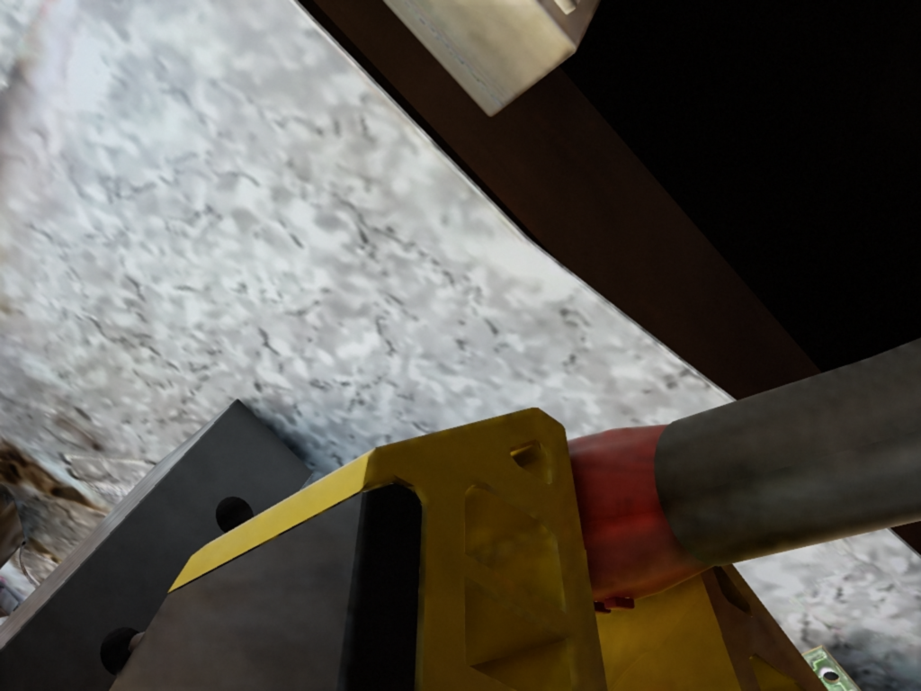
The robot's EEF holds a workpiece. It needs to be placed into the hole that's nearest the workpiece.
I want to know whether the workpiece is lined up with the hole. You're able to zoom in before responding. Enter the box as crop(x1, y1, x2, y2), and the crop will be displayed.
crop(70, 590, 170, 690)
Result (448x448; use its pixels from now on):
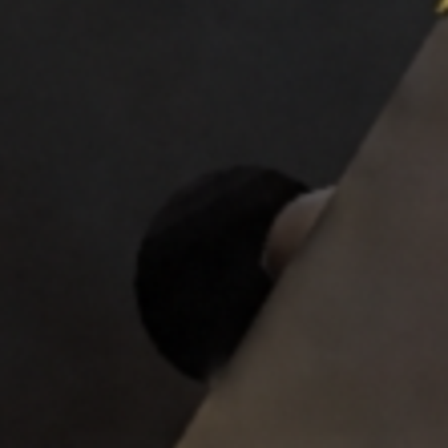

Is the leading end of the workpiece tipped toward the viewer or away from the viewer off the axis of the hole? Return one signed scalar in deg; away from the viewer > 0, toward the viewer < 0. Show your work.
If it were straight, the workpiece would be seen about 25° from end-on
It's seen about 22° from end-on
Its tail end leans 25 - 22 = 3° toward the viewer, so its leading end points away from the viewer
Final answer: 3

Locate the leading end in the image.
(260, 263)

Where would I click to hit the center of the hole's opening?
(244, 277)

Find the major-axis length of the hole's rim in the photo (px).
226

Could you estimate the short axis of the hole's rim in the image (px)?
212

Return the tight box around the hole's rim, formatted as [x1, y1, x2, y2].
[135, 166, 349, 390]

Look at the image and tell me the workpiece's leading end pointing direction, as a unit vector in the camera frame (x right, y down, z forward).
[-0.64, 0.33, 0.70]

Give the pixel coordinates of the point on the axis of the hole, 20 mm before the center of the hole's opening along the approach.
(424, 179)

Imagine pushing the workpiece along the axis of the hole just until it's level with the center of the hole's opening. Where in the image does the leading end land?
(240, 274)

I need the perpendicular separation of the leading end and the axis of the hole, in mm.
0.2
